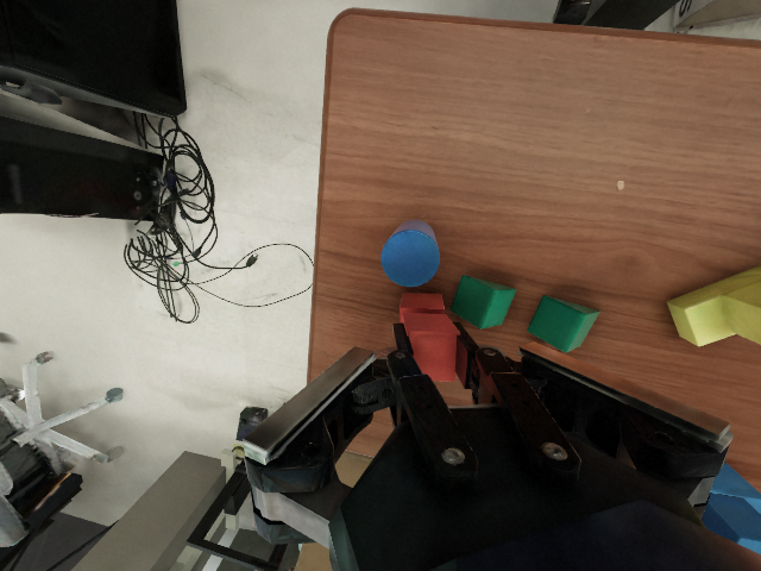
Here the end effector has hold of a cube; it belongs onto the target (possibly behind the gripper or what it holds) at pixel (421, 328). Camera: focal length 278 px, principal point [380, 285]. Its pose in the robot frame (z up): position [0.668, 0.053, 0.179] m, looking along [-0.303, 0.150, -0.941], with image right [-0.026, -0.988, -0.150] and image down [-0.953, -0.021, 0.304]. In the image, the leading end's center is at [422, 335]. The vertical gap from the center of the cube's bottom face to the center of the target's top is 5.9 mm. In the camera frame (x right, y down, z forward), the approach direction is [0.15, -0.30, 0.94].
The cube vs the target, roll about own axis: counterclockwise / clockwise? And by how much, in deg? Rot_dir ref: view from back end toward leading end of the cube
clockwise, 3.9°

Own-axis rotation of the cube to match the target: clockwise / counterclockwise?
counterclockwise

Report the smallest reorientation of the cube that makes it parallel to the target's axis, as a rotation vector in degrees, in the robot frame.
[-10, -5, 0]

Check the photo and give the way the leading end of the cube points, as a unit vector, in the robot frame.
[-0.08, 0.18, -0.98]

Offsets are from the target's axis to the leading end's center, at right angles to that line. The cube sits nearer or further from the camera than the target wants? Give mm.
Further, 1 mm.

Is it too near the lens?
No

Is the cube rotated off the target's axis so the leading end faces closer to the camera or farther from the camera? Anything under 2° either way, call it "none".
farther

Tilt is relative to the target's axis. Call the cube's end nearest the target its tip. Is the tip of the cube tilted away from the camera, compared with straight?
Yes

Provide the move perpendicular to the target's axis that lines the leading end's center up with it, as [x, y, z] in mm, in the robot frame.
[1.4, 0.7, 0.0]

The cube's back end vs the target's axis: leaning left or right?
right

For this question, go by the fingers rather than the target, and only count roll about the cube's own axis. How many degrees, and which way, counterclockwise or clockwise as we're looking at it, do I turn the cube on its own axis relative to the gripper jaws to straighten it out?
3.5 degrees counterclockwise

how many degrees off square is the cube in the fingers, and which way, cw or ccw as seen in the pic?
3.5° cw

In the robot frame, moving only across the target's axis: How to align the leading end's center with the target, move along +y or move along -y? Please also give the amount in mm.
+y, 1 mm
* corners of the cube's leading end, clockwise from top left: [401, 312], [446, 313], [442, 356], [398, 355]
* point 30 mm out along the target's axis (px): [420, 352]
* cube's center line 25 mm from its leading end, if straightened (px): [421, 356]
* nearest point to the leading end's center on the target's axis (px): [421, 333]
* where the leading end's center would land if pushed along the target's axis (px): [422, 330]
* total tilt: 11.2°
